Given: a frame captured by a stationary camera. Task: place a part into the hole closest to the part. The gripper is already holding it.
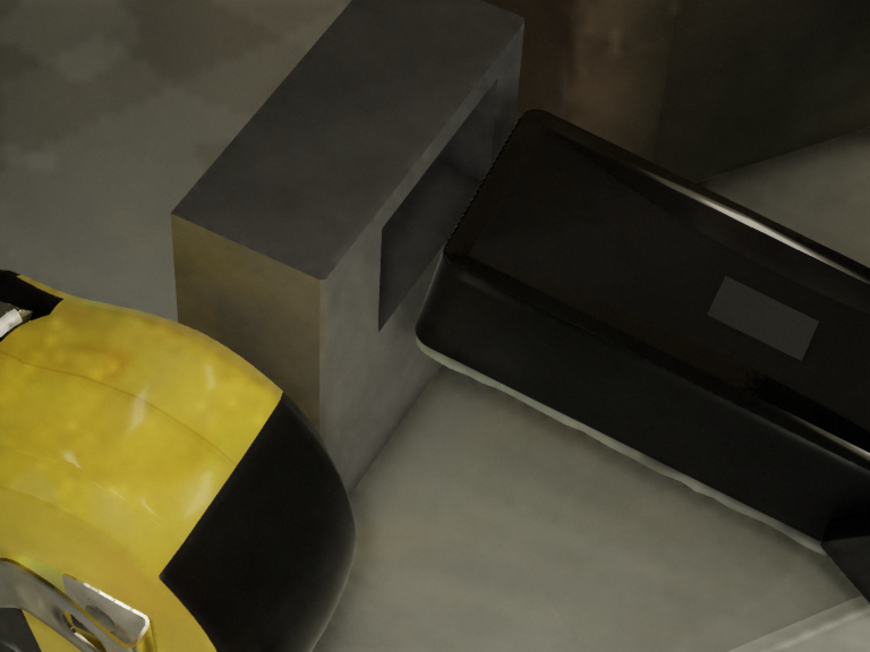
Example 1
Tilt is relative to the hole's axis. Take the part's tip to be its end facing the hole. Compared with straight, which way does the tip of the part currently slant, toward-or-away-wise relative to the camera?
Toward the camera
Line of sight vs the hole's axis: 73°
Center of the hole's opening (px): (438, 204)
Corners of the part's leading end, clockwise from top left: (525, 104), (492, 194), (406, 342), (437, 255)
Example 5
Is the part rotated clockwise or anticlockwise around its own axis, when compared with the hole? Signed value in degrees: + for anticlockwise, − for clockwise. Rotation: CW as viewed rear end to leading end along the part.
0
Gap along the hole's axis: 5.9 mm
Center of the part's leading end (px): (466, 223)
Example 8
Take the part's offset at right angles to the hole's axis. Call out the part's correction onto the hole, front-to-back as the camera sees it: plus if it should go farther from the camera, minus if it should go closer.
-3.5 mm
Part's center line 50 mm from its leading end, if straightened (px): (690, 320)
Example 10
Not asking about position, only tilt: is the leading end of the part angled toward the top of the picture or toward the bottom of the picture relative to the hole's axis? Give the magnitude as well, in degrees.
Up, 3°
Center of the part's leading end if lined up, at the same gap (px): (464, 216)
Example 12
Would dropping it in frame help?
No
